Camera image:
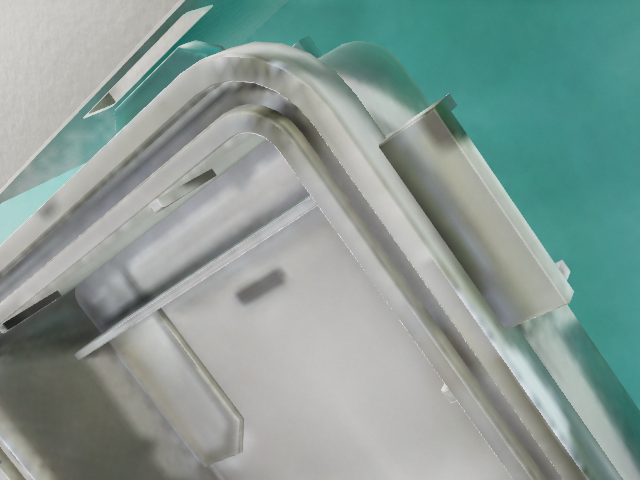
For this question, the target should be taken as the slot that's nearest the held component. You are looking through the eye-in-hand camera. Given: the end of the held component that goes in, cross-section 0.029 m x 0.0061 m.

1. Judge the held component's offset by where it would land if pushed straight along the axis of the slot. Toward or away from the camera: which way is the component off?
Away from the camera
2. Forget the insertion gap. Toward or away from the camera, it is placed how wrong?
Too far away from the camera
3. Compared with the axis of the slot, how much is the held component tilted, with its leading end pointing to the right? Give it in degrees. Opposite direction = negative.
0
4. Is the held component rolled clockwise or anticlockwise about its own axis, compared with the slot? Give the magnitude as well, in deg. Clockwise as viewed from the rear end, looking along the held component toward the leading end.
0°
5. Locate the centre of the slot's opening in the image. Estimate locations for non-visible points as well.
(144, 64)
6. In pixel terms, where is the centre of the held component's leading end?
(153, 76)
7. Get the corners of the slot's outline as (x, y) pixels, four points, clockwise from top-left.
(181, 17), (208, 9), (114, 103), (86, 115)
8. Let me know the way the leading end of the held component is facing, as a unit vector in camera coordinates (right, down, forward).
[-0.58, -0.81, -0.10]
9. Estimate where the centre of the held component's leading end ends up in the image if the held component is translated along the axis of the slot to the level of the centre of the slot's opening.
(146, 66)
